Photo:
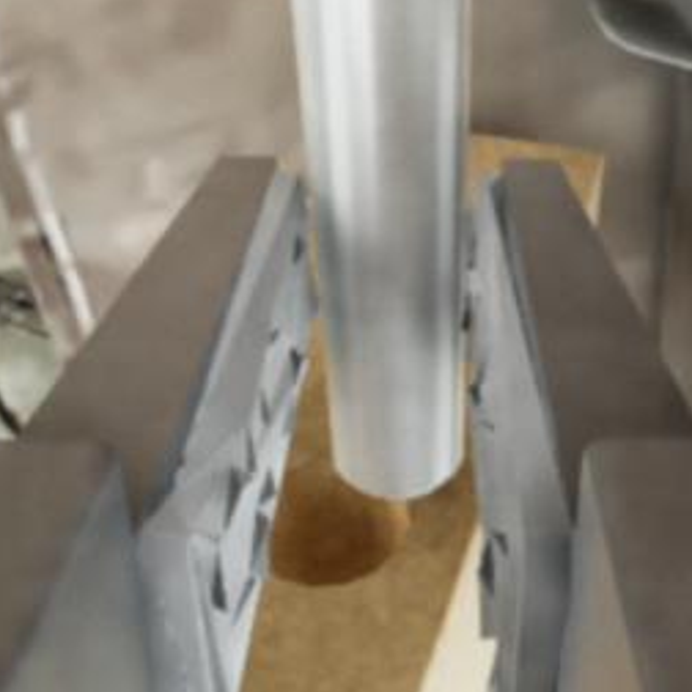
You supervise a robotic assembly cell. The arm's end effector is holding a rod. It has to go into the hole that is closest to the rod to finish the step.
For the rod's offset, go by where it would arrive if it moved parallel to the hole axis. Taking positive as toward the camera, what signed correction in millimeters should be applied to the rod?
-3.3 mm
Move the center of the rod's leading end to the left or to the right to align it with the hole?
Left
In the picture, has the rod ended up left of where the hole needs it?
No
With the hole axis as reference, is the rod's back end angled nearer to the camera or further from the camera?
Further
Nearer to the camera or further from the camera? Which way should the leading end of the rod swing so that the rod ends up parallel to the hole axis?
Further
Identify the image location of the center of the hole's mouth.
(328, 518)
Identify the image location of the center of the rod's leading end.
(398, 471)
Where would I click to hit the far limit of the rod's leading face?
(395, 437)
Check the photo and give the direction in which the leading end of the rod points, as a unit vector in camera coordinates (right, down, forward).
[0.01, 0.95, 0.32]
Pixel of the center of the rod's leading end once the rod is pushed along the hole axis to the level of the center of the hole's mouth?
(400, 540)
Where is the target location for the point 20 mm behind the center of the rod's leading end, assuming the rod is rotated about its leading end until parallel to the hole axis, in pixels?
(395, 284)
